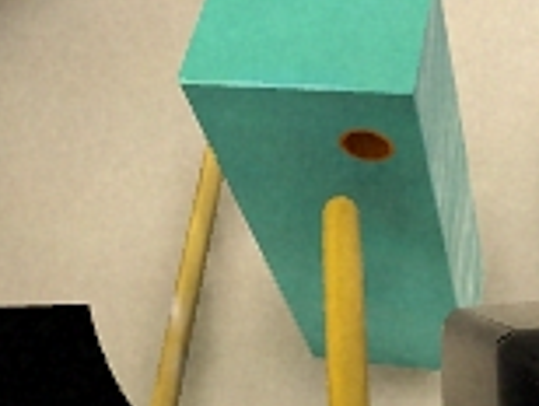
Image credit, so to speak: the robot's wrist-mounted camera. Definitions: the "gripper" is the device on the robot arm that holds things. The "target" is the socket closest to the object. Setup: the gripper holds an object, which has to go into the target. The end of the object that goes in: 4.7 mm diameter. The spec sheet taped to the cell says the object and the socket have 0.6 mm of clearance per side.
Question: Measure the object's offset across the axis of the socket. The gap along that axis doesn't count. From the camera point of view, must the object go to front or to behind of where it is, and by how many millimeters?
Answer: To front, 4.6 mm

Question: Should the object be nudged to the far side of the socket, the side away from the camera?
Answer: No

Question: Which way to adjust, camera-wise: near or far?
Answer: Near.

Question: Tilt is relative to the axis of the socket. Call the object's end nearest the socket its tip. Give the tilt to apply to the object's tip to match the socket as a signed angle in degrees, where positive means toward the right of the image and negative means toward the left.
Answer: +13°

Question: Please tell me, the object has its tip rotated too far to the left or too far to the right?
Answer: Too far to the left.

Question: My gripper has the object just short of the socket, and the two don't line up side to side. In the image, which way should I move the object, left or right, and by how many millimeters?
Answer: Right, 1.7 mm
